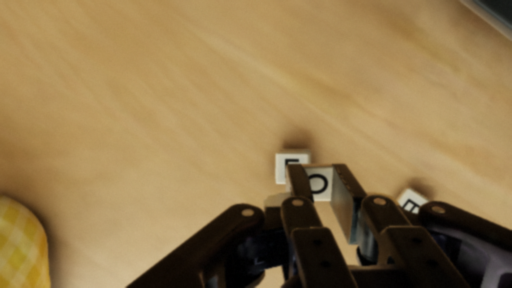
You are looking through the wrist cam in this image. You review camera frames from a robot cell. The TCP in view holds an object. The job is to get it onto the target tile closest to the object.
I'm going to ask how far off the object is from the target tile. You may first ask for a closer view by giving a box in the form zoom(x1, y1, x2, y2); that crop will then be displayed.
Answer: zoom(250, 130, 360, 240)
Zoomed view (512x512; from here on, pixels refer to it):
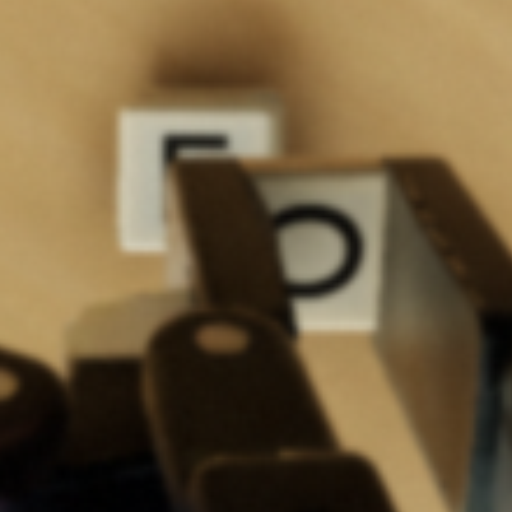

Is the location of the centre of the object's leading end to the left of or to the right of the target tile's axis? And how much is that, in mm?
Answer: right, 10 mm

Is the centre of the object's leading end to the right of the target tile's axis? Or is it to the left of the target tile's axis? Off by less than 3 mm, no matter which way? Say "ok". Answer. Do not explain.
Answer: right

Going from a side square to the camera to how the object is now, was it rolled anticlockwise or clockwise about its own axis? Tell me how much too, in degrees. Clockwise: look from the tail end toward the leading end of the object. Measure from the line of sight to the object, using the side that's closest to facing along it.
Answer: clockwise, 24.1°

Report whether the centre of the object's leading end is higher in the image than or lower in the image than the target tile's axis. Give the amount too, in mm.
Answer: 0 mm

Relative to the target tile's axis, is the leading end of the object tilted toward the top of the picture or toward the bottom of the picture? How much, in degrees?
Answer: Hard to tell from this view: probably between 15.0° up and 14.0° down. A closer look or another angle would help.

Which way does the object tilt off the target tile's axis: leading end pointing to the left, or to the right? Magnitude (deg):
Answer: Unclear from this view: somewhere between 28.0° left and 1.0° right. A closer look or another angle would help.
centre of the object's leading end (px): [300, 235]
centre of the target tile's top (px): [196, 179]
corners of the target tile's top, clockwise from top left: [119, 102], [276, 104], [272, 256], [117, 253]
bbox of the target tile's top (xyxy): [117, 102, 276, 256]

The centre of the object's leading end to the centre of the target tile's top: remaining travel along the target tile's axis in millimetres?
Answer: Can't tell exactly from nearly end-on: about 19 to 40 mm. A side view would help.
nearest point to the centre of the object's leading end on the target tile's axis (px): [204, 238]
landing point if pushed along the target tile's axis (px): [279, 177]
